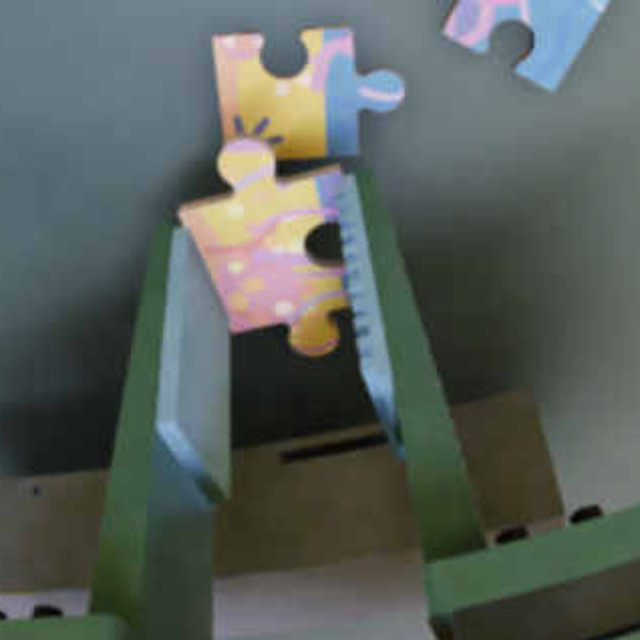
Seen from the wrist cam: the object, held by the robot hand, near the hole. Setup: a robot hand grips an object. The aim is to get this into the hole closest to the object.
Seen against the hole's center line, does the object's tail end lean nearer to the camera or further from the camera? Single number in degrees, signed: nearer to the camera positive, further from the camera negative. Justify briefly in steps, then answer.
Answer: If it were straight, the object would be seen about 36° from end-on
It's seen about 49° from end-on
Its tail end leans 49 - 36 = 13° further from the camera, so its leading end points nearer to the camera
So: -13
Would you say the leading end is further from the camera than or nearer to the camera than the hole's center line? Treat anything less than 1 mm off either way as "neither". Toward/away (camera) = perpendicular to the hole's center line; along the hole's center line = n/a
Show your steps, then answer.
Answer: Leading end at (320,351), hole at (347,445)
Gap along the axis ≈ 23.4 mm
Pushed straight in, it lands at (345,405)
Its miss has a component of 37.0 px further from the camera
Scale that way ≈ 3.85 px/mm
Offset = 37.0 / 3.85 = 9.6 mm
So: Further
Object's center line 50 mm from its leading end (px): (240,143)
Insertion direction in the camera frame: [0.26, 0.74, 0.62]
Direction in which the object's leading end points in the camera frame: [0.29, 0.86, 0.43]
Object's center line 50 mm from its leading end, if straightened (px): (245,182)
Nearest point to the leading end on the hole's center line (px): (322,394)
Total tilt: 13 degrees
